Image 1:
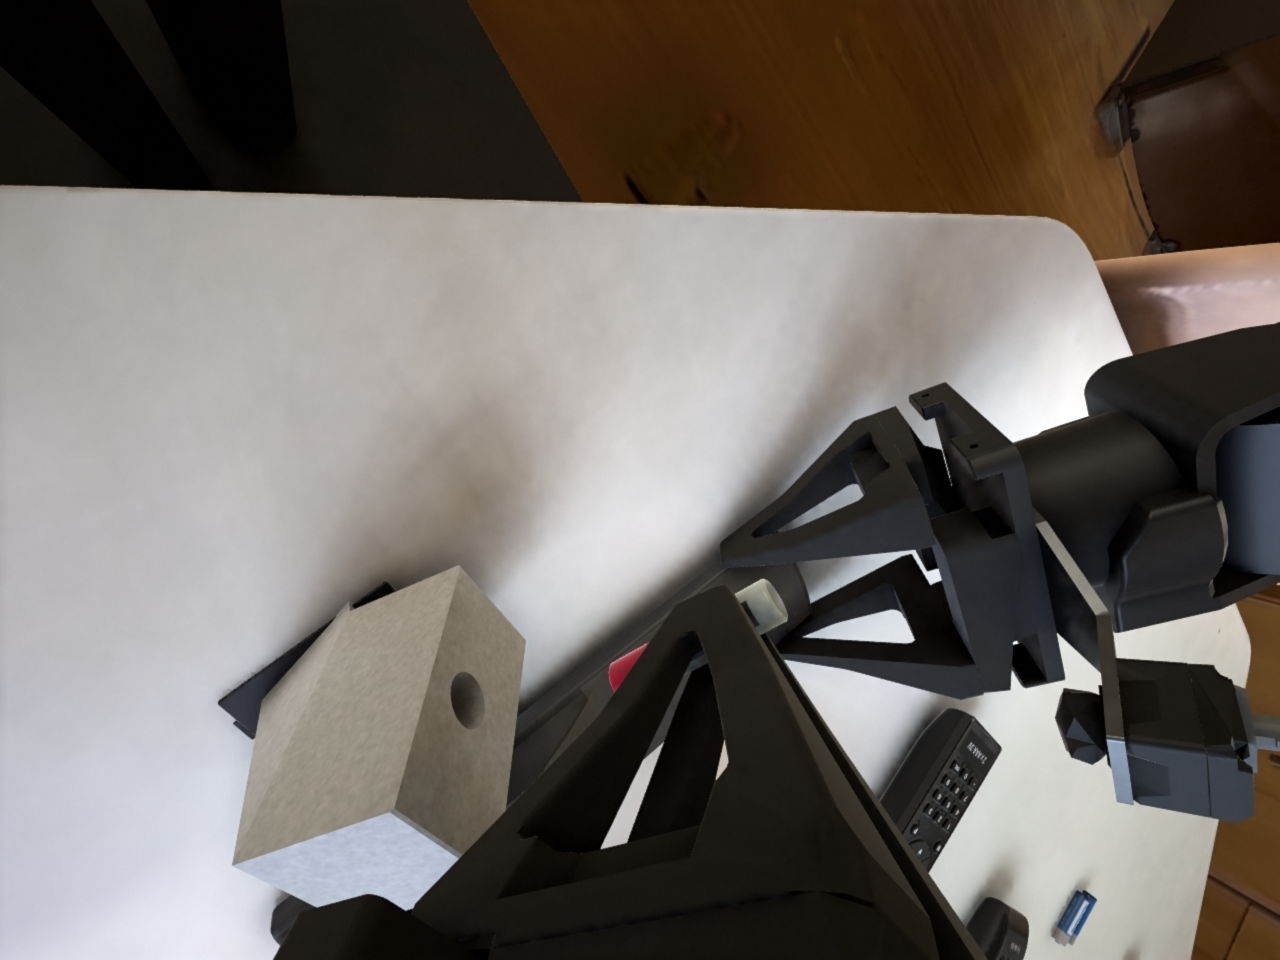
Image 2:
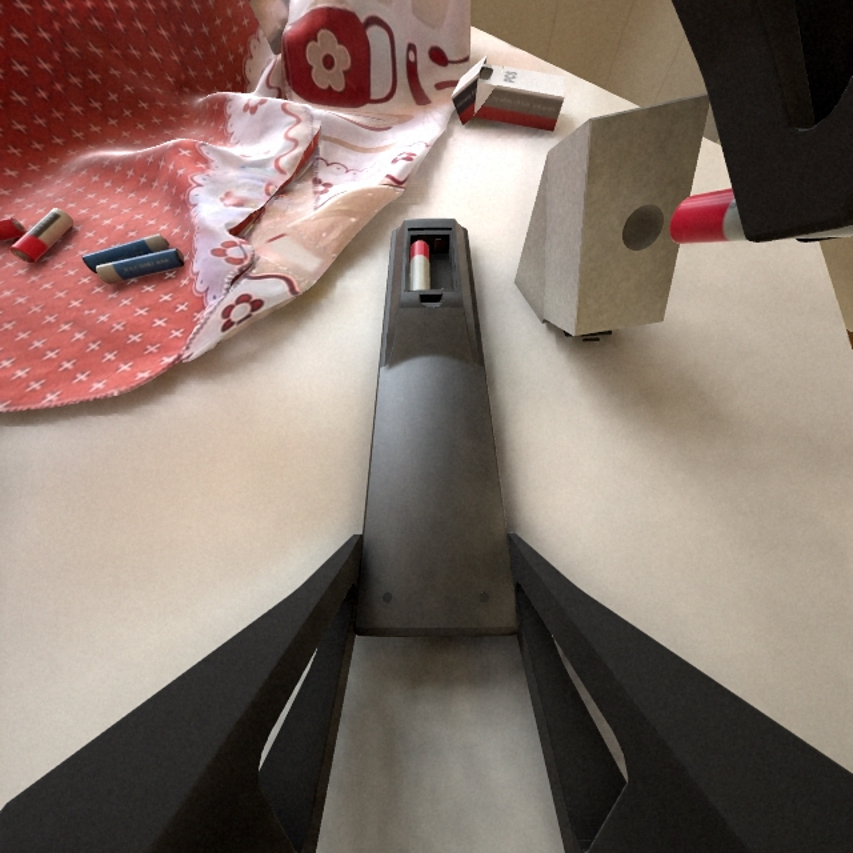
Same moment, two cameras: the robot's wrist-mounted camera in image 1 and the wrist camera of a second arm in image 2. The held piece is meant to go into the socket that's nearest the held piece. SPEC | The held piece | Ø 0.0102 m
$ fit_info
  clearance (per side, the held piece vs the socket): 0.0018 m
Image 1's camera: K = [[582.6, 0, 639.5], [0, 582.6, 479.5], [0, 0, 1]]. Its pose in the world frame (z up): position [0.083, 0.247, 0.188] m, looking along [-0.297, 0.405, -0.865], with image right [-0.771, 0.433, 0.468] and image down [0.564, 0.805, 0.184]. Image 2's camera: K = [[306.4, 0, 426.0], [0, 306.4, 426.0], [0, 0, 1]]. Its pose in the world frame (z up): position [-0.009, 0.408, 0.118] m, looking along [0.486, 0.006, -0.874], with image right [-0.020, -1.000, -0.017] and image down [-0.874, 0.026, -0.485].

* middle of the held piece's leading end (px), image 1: [616, 685]
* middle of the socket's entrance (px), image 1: [468, 700]
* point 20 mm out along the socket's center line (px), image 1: [539, 673]
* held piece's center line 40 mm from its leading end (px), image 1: [759, 607]
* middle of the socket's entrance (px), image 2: [642, 228]
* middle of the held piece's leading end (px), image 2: [682, 220]
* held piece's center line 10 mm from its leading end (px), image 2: [722, 216]
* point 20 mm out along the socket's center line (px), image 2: [683, 224]
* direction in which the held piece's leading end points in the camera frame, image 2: [-0.20, -0.47, 0.86]
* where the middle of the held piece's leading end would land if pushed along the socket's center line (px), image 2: [611, 228]
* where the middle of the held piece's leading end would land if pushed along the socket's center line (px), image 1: [492, 730]
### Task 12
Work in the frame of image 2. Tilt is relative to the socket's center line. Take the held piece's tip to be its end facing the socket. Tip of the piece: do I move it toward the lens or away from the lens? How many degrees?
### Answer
Away from the lens, 11°
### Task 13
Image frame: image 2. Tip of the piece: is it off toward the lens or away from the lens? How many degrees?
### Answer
Toward the lens, 11°
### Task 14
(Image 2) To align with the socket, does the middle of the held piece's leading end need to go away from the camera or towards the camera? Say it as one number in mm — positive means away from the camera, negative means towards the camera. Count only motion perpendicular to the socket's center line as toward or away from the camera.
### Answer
11
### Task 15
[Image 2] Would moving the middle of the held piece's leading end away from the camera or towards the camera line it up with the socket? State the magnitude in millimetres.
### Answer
away, 11 mm
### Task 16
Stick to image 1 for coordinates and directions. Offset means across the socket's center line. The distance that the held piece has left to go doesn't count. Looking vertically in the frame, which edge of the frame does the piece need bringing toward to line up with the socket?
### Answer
The top edge
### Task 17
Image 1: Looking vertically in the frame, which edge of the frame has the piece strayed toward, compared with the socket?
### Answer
The bottom edge
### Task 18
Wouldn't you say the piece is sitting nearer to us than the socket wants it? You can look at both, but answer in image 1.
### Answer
No
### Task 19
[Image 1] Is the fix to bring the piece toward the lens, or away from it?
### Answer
Toward the lens, 7 mm.
